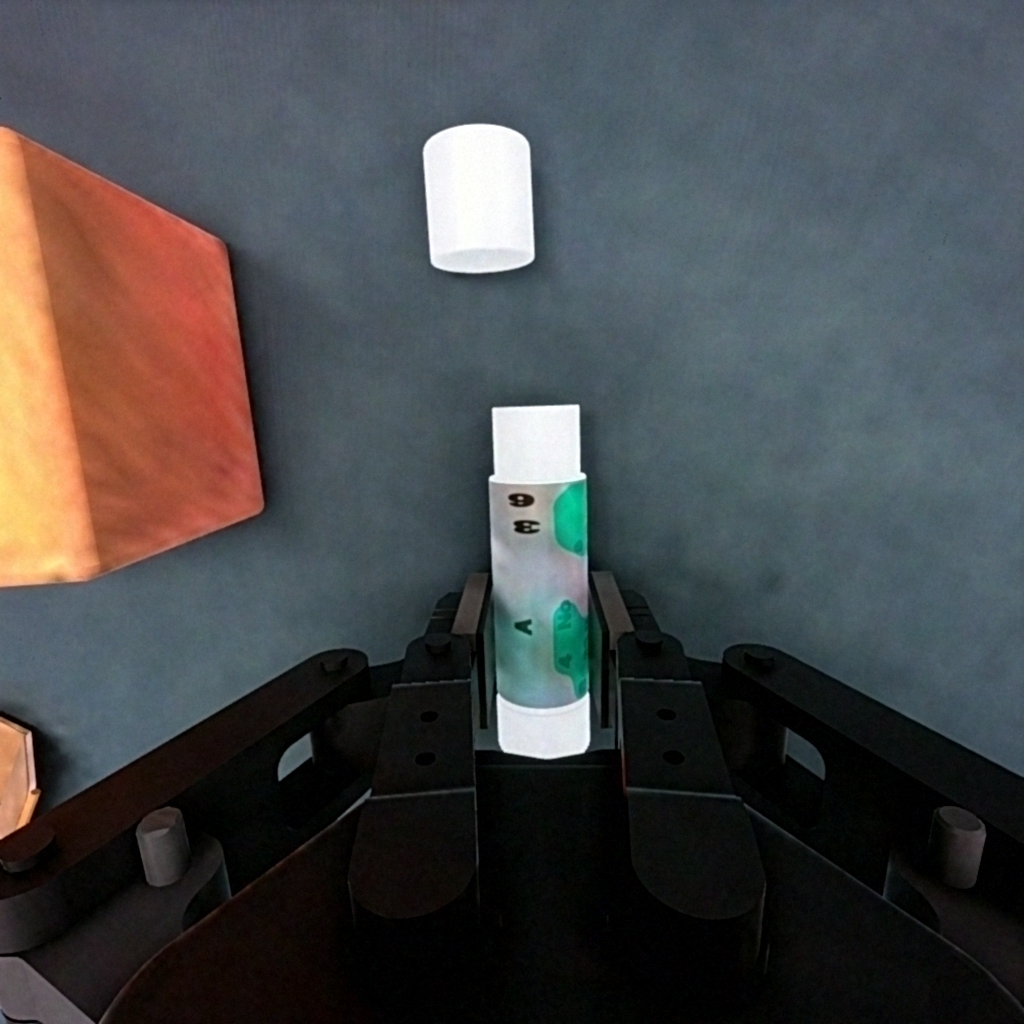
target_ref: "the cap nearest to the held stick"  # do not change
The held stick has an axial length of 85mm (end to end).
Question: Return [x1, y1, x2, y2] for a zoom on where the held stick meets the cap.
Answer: [60, 40, 680, 660]
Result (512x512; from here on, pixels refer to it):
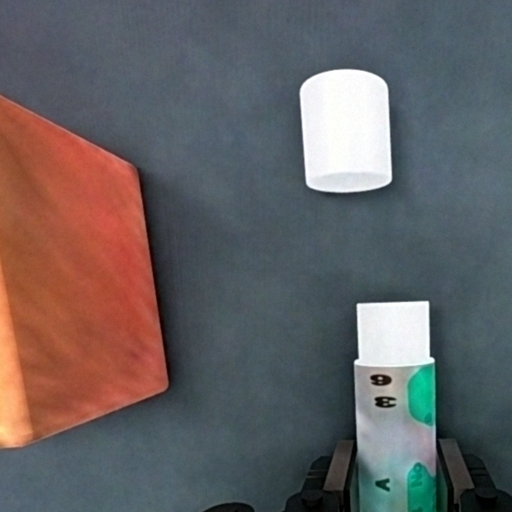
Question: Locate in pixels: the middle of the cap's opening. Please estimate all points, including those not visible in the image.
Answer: (349, 182)
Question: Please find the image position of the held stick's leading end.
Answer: (392, 302)
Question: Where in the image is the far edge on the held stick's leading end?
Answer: (391, 302)
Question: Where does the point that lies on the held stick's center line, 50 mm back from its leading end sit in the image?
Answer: (397, 471)
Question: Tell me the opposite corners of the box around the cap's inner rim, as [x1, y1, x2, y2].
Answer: [312, 172, 385, 191]
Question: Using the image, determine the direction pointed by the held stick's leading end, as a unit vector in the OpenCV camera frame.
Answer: [-0.03, -0.98, -0.17]
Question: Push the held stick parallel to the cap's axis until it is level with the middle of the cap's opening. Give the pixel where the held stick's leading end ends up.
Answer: (387, 178)
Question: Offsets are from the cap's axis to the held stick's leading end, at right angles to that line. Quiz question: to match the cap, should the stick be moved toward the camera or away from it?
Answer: Away from it
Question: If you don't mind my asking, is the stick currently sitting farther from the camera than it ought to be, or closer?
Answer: closer
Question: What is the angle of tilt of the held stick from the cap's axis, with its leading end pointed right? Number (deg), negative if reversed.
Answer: 1
